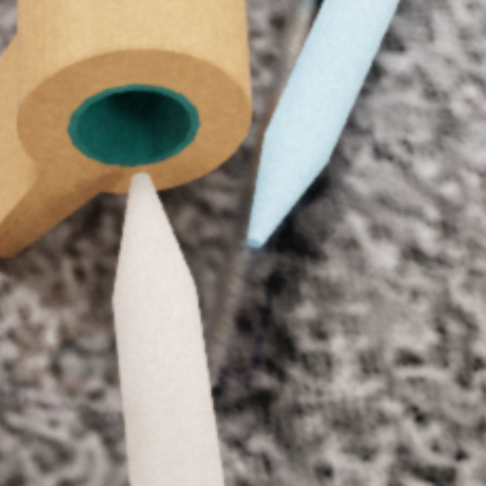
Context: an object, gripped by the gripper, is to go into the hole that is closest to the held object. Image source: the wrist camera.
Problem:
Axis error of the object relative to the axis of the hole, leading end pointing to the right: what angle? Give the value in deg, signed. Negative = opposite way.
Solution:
-4
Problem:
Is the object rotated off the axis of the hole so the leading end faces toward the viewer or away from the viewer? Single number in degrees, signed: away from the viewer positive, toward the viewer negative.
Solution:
1
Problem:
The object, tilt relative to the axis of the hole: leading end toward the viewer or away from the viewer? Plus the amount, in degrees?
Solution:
1 degree away
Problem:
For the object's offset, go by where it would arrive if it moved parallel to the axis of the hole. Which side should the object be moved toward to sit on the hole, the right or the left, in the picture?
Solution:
left
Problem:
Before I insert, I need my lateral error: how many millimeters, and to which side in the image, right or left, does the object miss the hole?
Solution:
1 mm, right
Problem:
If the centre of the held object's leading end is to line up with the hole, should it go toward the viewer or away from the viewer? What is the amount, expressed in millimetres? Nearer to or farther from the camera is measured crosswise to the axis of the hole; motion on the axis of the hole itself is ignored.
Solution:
8 mm toward
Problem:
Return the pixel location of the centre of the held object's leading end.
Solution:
(140, 178)
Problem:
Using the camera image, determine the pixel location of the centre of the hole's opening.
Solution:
(133, 127)
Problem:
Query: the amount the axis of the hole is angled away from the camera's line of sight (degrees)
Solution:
54
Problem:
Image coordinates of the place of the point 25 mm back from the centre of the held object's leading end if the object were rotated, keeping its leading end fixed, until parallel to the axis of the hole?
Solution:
(144, 314)
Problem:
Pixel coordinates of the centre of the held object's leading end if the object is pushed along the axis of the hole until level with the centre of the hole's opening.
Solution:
(139, 159)
